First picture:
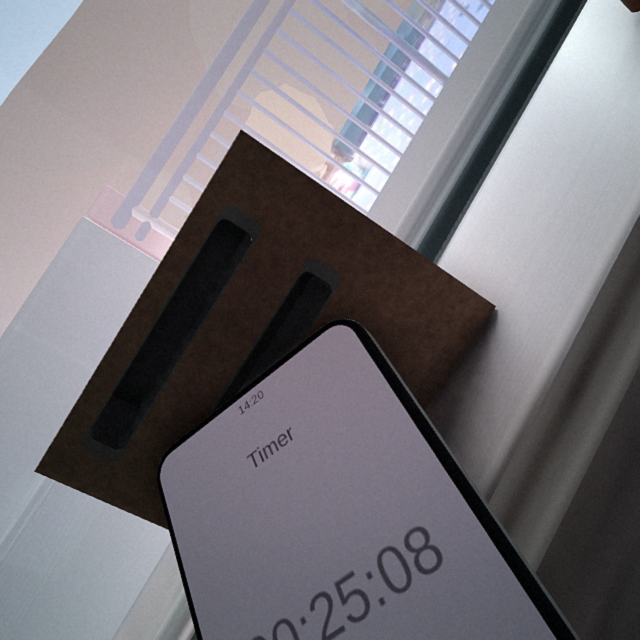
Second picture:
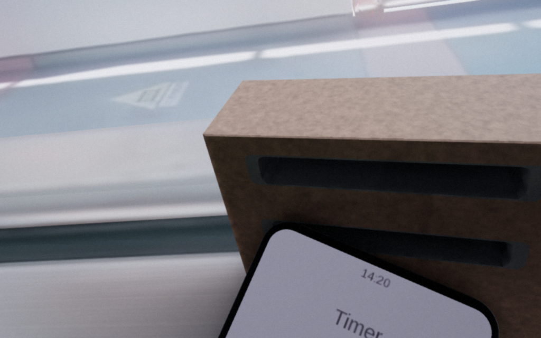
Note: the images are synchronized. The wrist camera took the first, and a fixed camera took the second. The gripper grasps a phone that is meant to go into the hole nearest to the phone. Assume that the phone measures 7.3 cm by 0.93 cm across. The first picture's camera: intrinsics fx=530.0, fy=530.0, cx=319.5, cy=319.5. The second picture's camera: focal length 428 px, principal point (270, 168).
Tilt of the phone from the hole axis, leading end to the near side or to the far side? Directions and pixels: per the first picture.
Near side
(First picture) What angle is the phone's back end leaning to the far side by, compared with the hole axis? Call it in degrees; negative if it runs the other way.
33
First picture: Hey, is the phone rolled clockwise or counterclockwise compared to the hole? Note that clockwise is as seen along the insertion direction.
Clockwise
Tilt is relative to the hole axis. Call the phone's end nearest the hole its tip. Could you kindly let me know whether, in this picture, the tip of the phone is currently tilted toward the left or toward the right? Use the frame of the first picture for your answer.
The tip is tilted toward the left.
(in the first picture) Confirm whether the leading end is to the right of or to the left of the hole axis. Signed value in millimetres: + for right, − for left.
0.0
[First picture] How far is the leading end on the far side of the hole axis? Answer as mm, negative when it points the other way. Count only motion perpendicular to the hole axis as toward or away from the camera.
-0.8
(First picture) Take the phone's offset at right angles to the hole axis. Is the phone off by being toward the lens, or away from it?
Toward the lens, 0.8 mm.
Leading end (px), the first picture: (253, 390)
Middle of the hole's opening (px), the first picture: (252, 383)
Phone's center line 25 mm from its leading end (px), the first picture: (286, 464)
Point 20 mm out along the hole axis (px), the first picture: (256, 409)
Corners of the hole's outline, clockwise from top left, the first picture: (304, 268), (335, 287), (203, 490), (172, 476)
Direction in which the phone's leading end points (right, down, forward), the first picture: [-0.41, -0.67, 0.61]
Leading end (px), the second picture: (381, 259)
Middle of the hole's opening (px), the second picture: (382, 242)
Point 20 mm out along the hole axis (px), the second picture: (375, 292)
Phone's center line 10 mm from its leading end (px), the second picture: (369, 290)
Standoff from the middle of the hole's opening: 7.8 mm
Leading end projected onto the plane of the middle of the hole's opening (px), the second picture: (384, 241)
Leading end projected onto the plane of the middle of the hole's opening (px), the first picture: (251, 380)
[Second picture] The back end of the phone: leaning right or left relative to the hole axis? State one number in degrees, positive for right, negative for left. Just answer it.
-13
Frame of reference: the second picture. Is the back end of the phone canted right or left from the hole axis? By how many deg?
13° left
